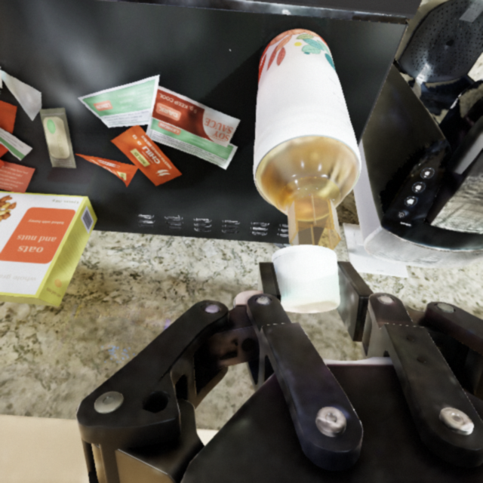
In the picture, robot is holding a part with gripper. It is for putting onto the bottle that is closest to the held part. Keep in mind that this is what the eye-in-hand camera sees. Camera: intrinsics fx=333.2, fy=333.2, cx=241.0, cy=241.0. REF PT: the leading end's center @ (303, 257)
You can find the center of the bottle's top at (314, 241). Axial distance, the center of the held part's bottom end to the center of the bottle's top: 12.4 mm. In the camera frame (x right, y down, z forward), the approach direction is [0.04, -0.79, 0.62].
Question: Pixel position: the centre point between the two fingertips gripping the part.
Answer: (301, 279)
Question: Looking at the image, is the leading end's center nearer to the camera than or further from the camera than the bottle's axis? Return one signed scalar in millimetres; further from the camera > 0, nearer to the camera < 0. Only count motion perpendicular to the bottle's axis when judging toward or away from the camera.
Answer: -4
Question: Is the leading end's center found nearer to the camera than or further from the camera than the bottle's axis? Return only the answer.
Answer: nearer
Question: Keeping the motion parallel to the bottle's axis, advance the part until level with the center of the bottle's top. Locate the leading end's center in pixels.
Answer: (301, 237)
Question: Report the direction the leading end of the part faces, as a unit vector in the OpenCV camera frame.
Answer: [0.05, -0.91, 0.42]
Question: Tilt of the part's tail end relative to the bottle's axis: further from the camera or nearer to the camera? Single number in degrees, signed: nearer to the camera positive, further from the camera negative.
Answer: -13
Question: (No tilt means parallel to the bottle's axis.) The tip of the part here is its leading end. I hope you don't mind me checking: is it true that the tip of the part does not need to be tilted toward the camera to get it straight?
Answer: Yes
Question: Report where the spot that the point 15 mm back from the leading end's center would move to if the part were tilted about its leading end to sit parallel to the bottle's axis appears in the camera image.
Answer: (305, 283)
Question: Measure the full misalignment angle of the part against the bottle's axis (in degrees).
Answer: 13
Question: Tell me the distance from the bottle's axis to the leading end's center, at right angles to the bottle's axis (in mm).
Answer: 8
